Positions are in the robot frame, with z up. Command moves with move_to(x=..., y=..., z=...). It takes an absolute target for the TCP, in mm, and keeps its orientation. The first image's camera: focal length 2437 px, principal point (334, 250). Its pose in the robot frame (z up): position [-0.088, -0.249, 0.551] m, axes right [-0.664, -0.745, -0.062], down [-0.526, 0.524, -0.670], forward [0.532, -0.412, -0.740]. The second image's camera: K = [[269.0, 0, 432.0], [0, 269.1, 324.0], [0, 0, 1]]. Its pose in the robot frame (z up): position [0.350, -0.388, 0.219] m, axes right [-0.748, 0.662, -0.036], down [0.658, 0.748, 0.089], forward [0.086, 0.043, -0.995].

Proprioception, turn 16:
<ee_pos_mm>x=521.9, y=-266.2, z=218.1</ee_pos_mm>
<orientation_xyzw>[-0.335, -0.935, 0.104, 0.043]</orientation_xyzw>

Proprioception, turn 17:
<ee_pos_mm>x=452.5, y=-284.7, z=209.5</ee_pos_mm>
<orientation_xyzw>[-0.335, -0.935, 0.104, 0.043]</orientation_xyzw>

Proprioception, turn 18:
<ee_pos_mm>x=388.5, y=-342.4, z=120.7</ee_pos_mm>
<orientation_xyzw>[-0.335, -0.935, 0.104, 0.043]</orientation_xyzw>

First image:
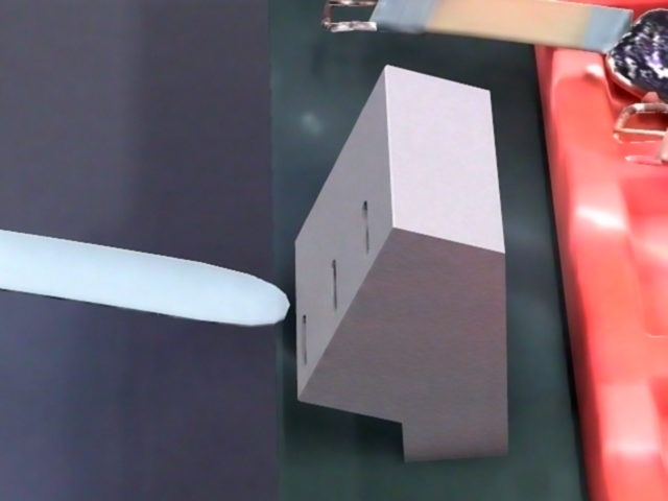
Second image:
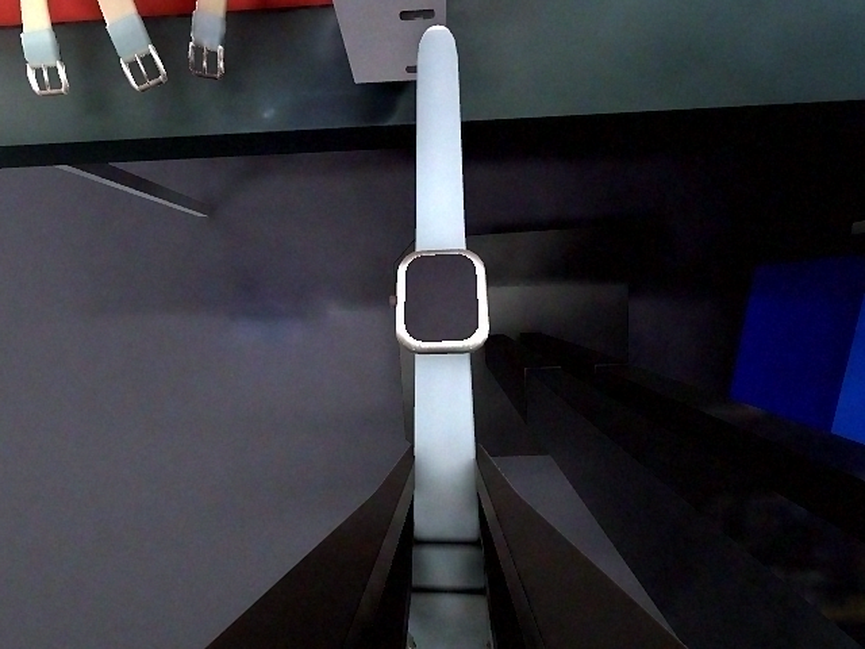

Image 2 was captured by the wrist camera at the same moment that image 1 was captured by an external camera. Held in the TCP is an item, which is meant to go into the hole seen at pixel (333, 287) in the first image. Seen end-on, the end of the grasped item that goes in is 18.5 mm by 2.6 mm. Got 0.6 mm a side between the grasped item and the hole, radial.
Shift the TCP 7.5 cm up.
move_to(x=388.5, y=-342.4, z=195.7)
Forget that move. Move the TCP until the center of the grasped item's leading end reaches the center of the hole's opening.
move_to(x=388.8, y=-358.4, z=115.5)
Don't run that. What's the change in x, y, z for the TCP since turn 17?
x=-64.0, y=-57.7, z=-88.8
